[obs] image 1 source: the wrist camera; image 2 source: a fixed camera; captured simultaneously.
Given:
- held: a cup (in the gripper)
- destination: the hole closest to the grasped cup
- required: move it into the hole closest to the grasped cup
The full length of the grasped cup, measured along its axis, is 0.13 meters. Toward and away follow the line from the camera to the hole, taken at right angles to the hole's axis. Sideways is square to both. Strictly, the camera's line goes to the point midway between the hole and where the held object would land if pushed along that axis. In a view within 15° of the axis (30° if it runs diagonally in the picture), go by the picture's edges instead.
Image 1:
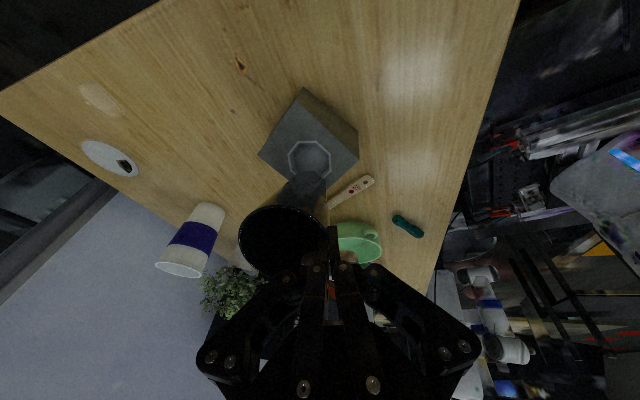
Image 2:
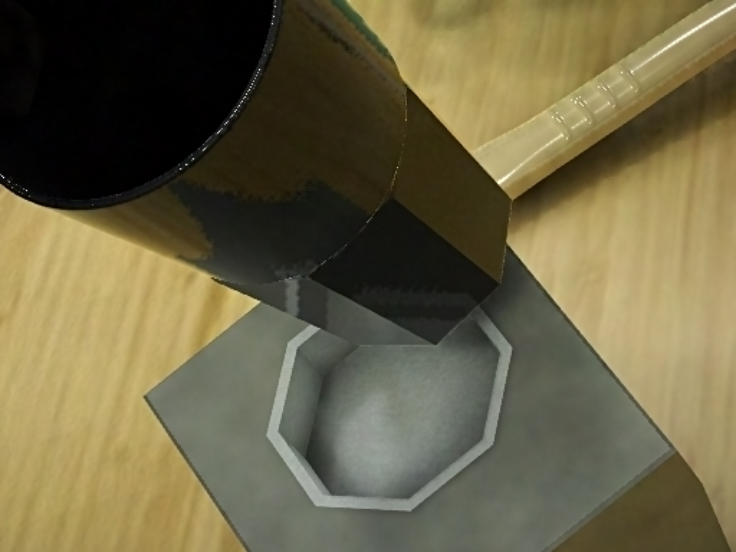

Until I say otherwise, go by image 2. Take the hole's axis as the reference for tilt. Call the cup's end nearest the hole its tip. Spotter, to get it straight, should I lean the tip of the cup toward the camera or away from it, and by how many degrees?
Toward the camera, 2.5°
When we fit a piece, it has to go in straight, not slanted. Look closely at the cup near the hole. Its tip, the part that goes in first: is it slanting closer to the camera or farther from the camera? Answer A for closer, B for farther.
B
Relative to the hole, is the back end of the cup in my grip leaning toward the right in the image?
No
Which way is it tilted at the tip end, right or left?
right
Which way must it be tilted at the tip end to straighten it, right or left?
left
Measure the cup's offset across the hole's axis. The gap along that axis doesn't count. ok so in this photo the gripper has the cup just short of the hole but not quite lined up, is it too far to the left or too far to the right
too far to the right
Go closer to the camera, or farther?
Closer.
